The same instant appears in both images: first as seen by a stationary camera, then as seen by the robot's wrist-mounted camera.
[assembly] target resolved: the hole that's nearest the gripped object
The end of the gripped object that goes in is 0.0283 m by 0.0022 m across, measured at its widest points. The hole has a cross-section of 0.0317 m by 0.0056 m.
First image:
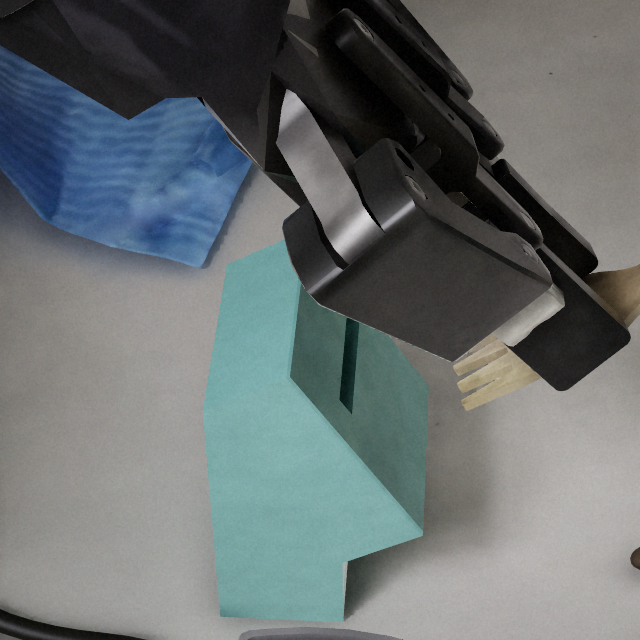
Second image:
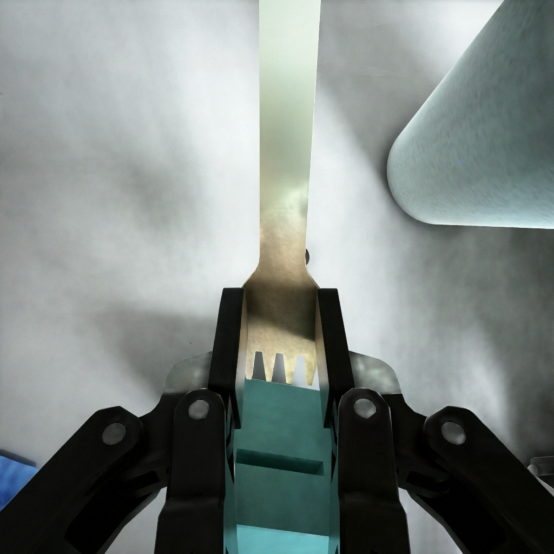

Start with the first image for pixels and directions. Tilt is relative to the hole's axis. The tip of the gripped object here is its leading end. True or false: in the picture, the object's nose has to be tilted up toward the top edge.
True
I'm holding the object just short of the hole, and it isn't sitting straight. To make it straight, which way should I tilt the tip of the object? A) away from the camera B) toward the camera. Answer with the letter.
A
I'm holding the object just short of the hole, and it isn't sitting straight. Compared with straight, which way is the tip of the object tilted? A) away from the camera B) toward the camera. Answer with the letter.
B
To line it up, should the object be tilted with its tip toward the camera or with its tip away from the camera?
Tilt it 11.2° with its tip away from the camera.
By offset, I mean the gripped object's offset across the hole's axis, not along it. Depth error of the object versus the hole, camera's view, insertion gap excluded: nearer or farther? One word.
farther
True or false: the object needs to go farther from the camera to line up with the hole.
False
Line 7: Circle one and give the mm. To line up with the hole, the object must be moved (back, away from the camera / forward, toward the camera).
Forward, toward the camera, 17.7 mm
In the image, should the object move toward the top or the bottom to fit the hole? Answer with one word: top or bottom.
top
